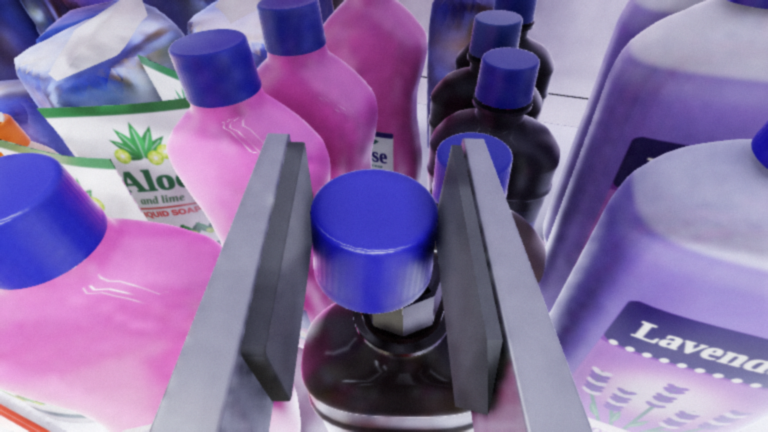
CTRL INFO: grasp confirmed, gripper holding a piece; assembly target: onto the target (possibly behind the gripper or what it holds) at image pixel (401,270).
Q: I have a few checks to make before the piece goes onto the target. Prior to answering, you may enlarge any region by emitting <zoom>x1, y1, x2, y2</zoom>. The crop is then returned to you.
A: <zoom>250, 150, 510, 410</zoom>
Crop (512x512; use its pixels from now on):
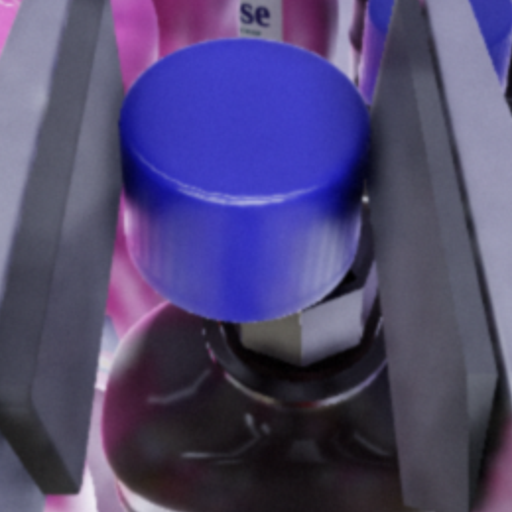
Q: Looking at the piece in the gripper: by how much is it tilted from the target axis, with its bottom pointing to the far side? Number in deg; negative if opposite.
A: -1
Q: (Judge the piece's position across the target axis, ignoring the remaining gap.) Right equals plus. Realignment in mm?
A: 7.1 mm
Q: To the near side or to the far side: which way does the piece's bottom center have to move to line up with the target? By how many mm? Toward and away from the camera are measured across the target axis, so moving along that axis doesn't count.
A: Far side, 5.3 mm
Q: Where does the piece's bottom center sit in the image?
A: (242, 223)
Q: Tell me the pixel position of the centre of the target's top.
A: (298, 237)
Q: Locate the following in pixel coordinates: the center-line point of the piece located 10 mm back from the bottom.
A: (244, 166)
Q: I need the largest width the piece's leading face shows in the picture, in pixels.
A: 233 px
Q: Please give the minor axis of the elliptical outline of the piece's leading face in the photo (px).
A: 180 px
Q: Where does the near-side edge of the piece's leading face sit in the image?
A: (244, 323)
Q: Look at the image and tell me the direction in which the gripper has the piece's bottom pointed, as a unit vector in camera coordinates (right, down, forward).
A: [-0.04, 0.73, 0.68]
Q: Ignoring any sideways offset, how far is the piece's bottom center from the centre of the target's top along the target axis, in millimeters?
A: 10.4 mm
